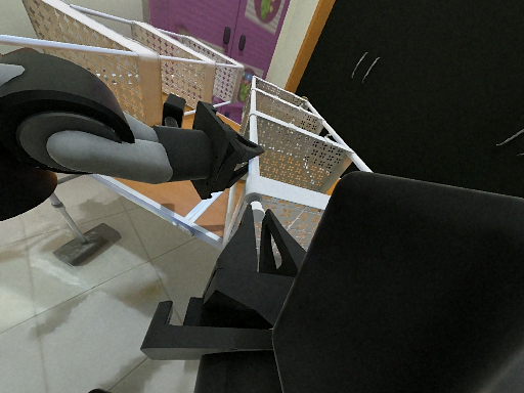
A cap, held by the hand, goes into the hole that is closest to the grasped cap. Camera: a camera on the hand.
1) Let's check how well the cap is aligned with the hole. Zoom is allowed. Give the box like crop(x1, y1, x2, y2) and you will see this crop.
crop(200, 150, 310, 260)
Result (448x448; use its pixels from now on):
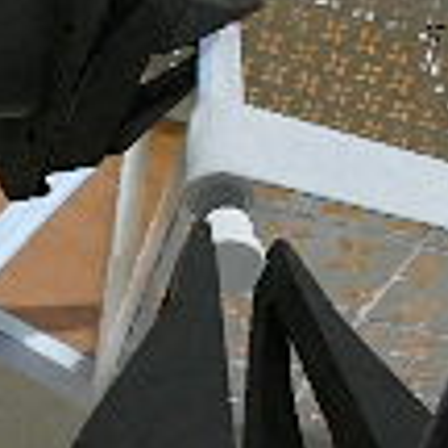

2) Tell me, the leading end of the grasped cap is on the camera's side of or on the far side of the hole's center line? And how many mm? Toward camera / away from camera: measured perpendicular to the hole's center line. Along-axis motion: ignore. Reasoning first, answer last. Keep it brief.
Leading end at (226, 225), hole at (219, 200)
Gap along the axis ≈ 8.5 mm
Pushed straight in, it lands at (226, 202)
Its miss has a component of 1.6 px away from the camera
Scale that way ≈ 2.62 px/mm
Offset = 1.6 / 2.62 = 0.6 mm
Final answer: far side, 0.6 mm

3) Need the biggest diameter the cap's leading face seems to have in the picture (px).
49 px

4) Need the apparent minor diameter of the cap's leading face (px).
38 px

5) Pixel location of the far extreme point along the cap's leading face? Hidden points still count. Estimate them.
(226, 244)

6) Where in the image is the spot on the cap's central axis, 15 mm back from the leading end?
(228, 265)

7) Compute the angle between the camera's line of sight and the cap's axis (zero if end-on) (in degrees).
40 degrees
